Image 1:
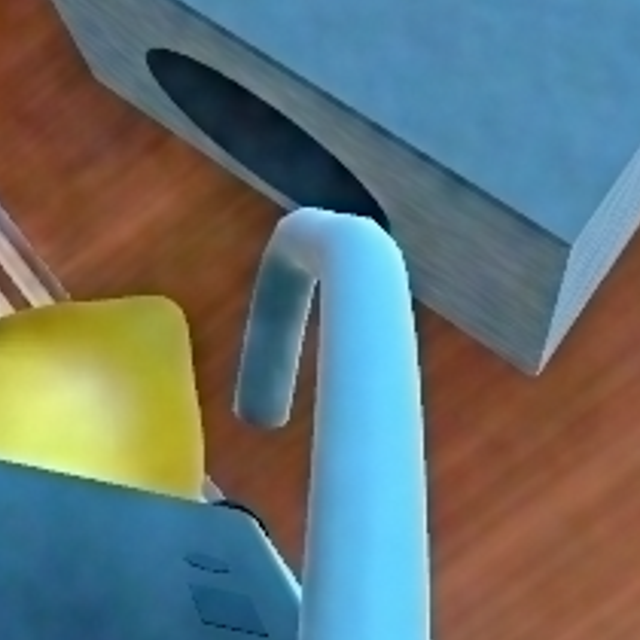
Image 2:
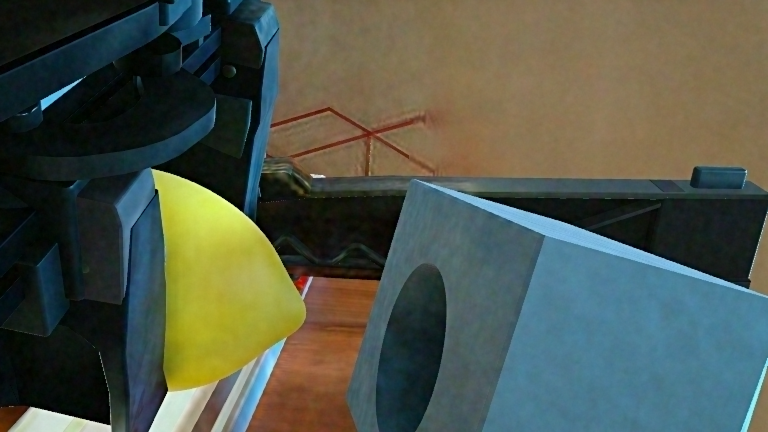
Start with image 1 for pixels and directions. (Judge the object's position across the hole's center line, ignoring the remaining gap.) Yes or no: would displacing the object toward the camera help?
No
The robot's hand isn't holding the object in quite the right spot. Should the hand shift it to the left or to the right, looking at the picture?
It should shift it to the left.
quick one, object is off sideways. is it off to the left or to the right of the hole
to the right
